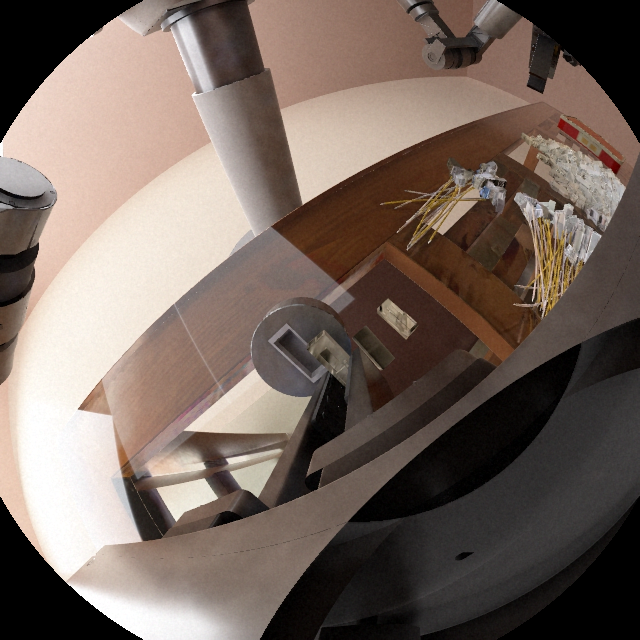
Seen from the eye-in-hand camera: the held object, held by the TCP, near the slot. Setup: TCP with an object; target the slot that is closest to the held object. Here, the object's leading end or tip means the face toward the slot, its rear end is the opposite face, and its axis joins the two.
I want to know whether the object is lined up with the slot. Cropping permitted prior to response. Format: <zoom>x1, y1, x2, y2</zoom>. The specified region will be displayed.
<zoom>250, 220, 480, 450</zoom>
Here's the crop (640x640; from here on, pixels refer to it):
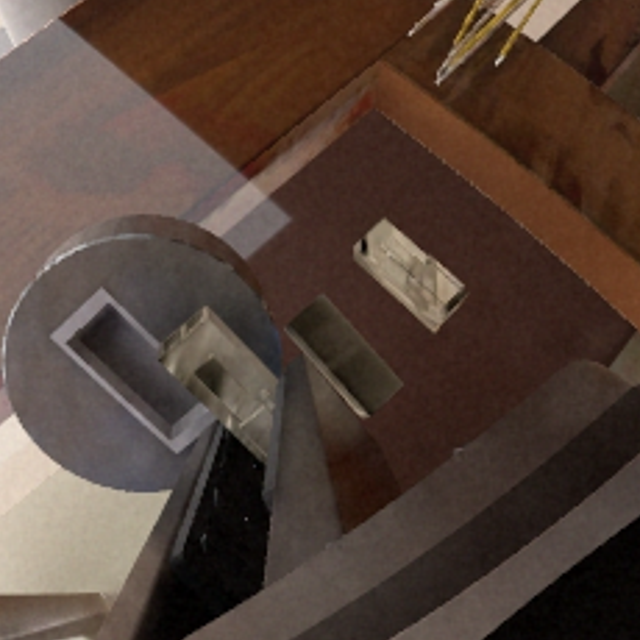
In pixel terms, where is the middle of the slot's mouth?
[140, 374]
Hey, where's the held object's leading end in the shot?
[236, 378]
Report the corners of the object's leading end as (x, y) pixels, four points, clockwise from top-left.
[160, 343], [206, 303], [309, 411], [264, 446]
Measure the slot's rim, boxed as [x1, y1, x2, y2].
[64, 302, 214, 441]
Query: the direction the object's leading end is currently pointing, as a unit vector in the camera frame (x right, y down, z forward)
[0.00, -0.28, 0.96]
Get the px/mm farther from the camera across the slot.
4.7
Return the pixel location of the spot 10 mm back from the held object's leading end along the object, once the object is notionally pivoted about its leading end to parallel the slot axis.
[241, 403]
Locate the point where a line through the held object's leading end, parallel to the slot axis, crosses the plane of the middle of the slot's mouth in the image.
[233, 355]
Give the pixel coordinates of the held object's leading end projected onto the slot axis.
[137, 399]
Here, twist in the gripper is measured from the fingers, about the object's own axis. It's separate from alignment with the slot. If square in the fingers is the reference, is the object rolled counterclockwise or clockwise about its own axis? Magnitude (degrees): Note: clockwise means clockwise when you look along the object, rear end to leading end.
counterclockwise, 0.9°
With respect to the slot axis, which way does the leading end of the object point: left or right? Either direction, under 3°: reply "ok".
ok
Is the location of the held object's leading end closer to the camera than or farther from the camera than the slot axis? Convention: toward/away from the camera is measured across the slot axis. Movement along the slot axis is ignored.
closer
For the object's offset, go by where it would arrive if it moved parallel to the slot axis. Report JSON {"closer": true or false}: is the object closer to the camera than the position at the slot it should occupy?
{"closer": true}
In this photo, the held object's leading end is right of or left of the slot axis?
right
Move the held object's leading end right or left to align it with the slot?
left
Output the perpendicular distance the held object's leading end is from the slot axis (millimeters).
18.1 mm
